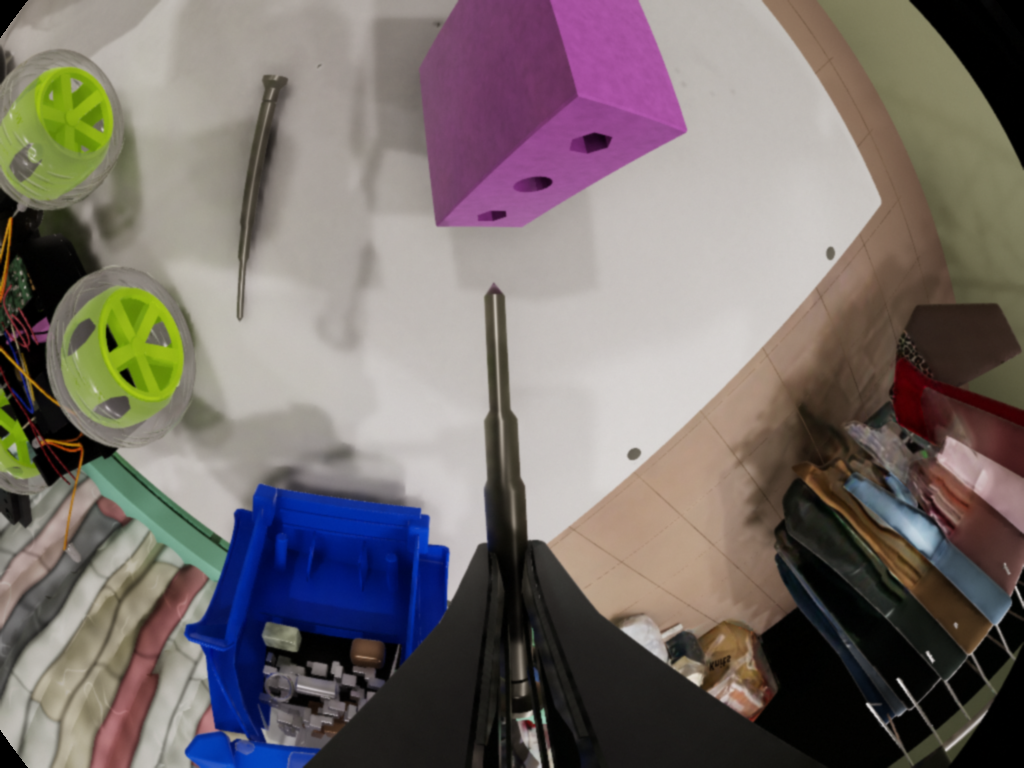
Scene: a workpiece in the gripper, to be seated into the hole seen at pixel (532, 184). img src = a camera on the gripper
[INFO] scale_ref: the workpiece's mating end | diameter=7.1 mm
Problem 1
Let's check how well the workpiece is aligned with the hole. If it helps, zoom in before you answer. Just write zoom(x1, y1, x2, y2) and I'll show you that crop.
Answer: zoom(350, 160, 640, 450)
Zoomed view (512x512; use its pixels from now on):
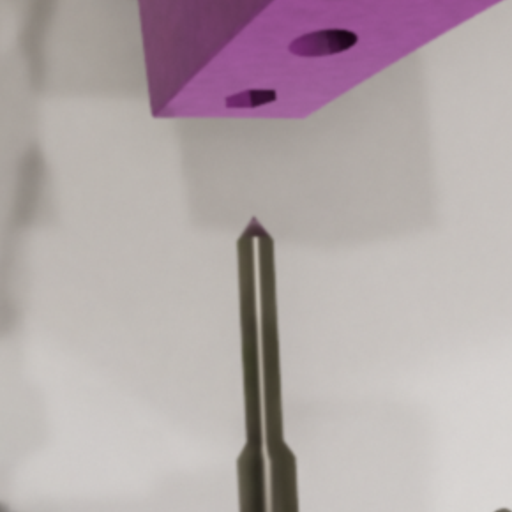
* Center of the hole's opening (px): (322, 43)
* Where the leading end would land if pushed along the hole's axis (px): (231, 63)
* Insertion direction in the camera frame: [-0.15, -0.99, -0.06]

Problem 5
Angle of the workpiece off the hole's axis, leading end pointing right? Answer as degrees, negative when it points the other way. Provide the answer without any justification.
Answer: +5.4
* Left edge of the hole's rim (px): (288, 48)

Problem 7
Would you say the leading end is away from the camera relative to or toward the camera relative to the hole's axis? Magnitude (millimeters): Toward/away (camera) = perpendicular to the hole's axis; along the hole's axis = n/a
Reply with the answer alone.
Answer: Away, 1.9 mm

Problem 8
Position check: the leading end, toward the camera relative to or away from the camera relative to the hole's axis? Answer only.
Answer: Away

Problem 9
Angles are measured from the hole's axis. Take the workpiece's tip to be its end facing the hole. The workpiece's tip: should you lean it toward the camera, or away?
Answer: toward

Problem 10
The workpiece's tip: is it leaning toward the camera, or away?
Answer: away
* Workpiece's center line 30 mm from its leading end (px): (266, 463)
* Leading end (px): (253, 215)
